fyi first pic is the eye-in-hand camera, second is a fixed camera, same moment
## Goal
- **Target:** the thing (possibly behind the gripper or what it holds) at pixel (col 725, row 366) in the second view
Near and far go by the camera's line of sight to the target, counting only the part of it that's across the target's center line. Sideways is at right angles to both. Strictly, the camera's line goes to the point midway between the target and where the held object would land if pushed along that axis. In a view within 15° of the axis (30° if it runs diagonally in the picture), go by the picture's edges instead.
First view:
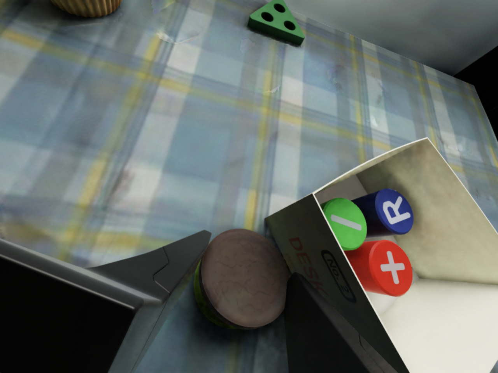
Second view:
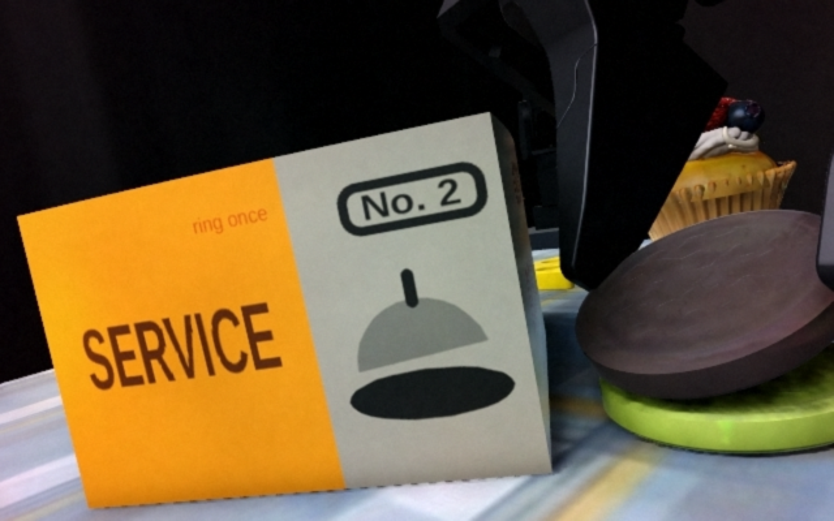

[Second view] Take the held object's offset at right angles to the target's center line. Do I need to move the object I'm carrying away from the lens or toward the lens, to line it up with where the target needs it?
I need to move it away from the lens.

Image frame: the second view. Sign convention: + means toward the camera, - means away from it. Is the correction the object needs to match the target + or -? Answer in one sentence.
The correction is -.

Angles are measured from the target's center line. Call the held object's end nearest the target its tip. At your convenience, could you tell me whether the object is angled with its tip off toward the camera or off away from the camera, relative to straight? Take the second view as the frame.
Away

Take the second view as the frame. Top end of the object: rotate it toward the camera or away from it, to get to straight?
Away

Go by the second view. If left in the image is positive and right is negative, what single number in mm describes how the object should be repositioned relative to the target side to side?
-1.2 mm

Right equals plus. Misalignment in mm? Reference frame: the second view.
-1.2 mm

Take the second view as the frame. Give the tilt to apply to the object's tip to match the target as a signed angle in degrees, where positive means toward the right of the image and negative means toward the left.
-14°

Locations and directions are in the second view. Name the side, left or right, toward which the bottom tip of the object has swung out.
right
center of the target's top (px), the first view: [237, 279]
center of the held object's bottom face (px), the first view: [243, 275]
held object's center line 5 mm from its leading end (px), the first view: [247, 271]
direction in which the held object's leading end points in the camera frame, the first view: [-0.40, 0.64, 0.65]
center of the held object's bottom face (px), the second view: [709, 310]
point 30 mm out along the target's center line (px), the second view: [701, 201]
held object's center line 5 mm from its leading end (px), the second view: [698, 287]
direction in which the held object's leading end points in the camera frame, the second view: [0.53, 0.80, 0.27]
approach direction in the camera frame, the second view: [0.18, 0.98, 0.08]
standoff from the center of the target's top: 11.1 mm
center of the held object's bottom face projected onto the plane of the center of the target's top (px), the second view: [718, 372]
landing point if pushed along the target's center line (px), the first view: [238, 273]

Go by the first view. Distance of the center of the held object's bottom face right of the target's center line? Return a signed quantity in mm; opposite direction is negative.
+0.5
